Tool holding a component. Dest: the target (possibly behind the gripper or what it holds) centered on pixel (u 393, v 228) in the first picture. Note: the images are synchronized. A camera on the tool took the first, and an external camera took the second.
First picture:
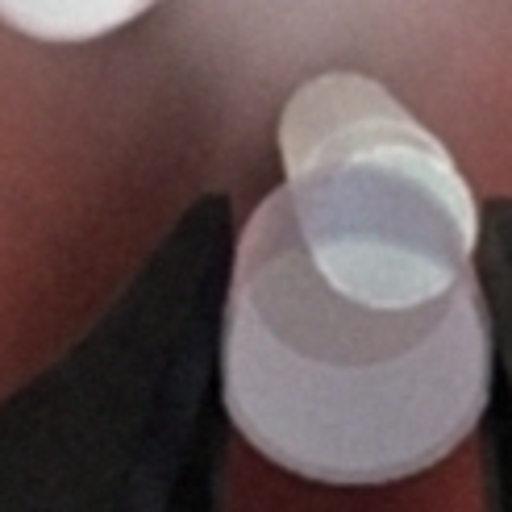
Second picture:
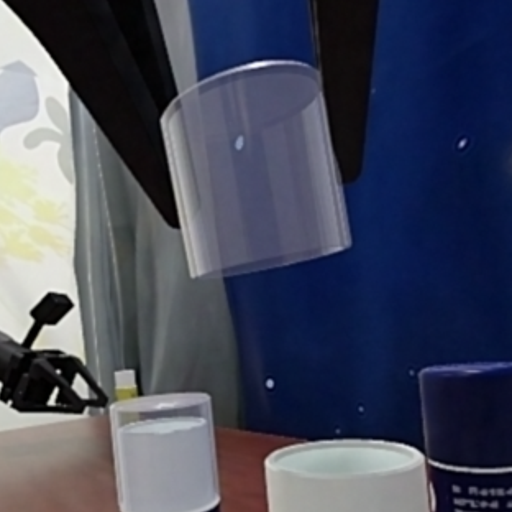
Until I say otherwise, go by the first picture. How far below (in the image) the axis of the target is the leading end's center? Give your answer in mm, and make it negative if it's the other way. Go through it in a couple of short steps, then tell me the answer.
Leading end at (352, 272), target at (393, 228)
Gap along the axis ≈ 30.0 mm
Pushed straight on, it lands at (332, 214)
Its miss has a component of 15.7 px toward the top of the picture
Scale that way ≈ 7.32 px/mm
Offset = 15.7 / 7.32 = 2.1 mm
So: -2.1
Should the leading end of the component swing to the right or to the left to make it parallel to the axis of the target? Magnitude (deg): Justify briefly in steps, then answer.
Leading end at (352, 272)
20 mm back along its center line: (356, 346)
If it were straight, that would be at (371, 326)
The difference has a component of 15.4 px to the left
At about 10.75 px/mm, that's 15.4 / 10.75 = 1.4 mm
Its rear end leans asin(1.4 / 20) = 4° that way, so its leading end points to the right
So: left, 4 degrees
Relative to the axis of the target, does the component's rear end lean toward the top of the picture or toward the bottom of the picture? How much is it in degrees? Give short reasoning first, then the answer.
Leading end at (352, 272)
20 mm back along its center line: (356, 346)
If it were straight, that would be at (371, 326)
The difference has a component of 19.7 px toward the bottom of the picture
At about 10.12 px/mm, that's 19.7 / 10.12 = 1.9 mm
Its rear end leans asin(1.9 / 20) = 5° that way, so its leading end points toward the top of the picture
So: down, 5 degrees
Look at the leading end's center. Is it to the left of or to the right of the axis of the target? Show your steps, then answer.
Leading end at (352, 272), target at (393, 228)
Gap along the axis ≈ 30.0 mm
Pushed straight on, it lands at (332, 214)
Its miss has a component of 61.1 px to the left
Scale that way ≈ 7.52 px/mm
Offset = 61.1 / 7.52 = 8.1 mm
So: left
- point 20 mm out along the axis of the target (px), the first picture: (414, 266)
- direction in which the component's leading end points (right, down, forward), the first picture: [0.02, -0.10, 1.00]
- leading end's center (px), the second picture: (269, 263)
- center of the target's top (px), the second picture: (340, 455)
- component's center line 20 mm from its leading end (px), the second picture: (245, 135)
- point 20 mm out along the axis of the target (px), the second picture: (328, 321)
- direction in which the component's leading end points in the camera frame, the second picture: [0.19, 0.98, 0.08]
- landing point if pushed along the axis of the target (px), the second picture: (287, 453)
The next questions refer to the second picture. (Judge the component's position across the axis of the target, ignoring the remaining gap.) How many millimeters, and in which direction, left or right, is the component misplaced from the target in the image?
8.0 mm, left
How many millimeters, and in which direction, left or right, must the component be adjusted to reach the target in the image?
8.0 mm, right
